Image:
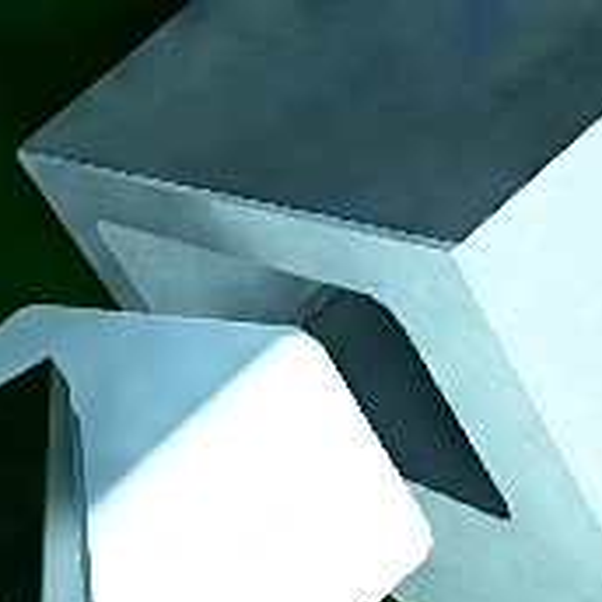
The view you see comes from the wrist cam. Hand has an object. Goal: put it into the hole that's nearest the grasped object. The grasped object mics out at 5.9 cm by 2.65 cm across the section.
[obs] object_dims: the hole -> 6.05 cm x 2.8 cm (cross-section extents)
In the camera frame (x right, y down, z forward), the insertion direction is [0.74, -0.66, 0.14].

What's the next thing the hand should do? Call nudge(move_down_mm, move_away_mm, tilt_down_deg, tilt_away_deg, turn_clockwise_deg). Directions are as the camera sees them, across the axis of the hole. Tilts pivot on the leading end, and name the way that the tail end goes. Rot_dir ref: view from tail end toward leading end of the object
nudge(0.7, 0.4, 0, 6, 5)
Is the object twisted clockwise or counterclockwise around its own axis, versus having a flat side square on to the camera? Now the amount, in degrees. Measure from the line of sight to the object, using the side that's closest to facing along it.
Clockwise, 25°
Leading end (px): [216, 402]
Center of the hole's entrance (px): [280, 355]
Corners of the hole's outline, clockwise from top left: [88, 216], [388, 300], [521, 529], [205, 392]
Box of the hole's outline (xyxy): [88, 216, 521, 529]
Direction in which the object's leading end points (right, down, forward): [0.73, -0.64, 0.25]
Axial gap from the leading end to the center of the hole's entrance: 8.6 mm
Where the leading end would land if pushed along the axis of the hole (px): [276, 349]
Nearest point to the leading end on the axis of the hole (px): [220, 408]
